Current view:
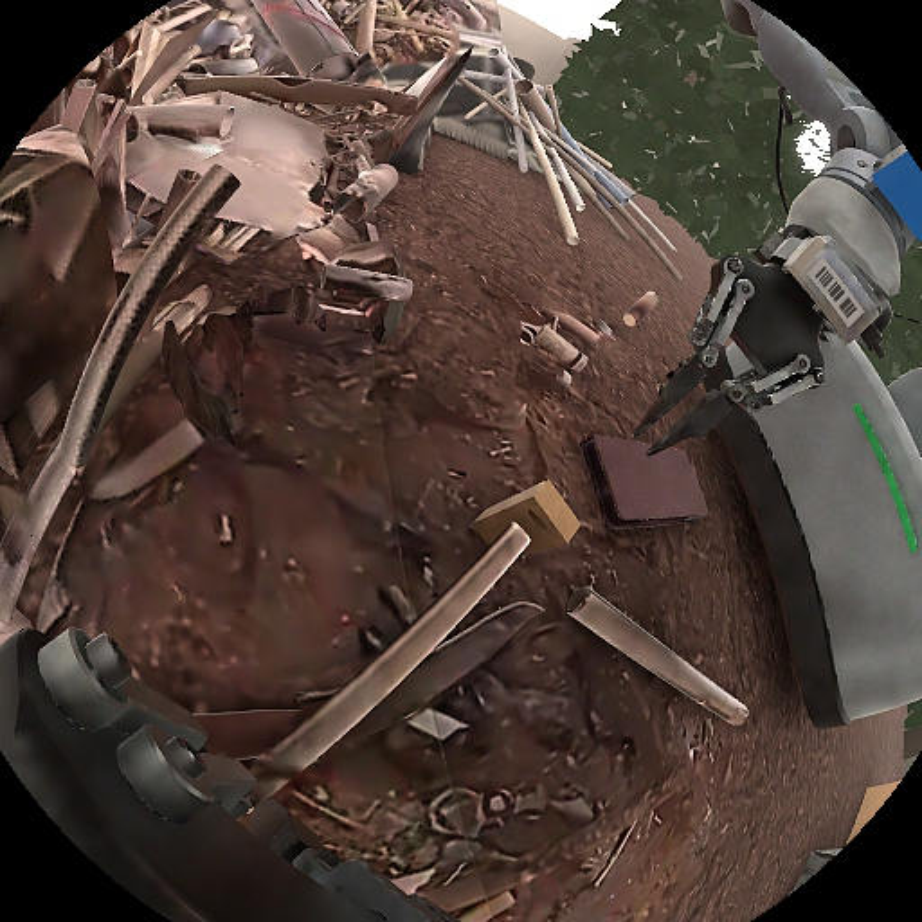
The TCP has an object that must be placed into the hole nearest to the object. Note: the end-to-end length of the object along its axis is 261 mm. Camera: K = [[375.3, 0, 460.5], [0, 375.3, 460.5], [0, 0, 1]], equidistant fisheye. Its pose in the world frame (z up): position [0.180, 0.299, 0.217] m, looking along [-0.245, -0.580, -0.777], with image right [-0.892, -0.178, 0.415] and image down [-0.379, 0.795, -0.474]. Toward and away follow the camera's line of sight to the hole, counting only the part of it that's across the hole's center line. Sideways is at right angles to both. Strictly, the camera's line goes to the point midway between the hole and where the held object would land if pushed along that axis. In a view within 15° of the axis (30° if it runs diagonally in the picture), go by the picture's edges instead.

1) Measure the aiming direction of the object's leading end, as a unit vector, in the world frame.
[-0.53, -0.85, -0.01]
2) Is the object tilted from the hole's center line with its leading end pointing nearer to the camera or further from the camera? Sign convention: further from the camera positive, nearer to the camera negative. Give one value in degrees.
1
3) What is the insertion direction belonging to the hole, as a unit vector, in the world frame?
[-0.52, -0.85, 0.00]
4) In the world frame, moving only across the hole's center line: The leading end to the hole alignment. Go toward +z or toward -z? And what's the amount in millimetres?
+z, 3.9 mm
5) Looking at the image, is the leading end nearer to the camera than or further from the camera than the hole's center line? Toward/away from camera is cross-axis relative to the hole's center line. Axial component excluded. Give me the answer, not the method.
further
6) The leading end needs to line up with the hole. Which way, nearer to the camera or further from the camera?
nearer
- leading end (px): (521, 531)
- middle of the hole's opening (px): (537, 520)
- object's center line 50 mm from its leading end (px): (460, 597)
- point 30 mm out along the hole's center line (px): (506, 556)
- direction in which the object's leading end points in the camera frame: [0.62, -0.47, 0.63]
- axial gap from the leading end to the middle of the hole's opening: 9.9 mm
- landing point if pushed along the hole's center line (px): (531, 520)
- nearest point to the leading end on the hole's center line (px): (528, 531)
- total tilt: 1 degree
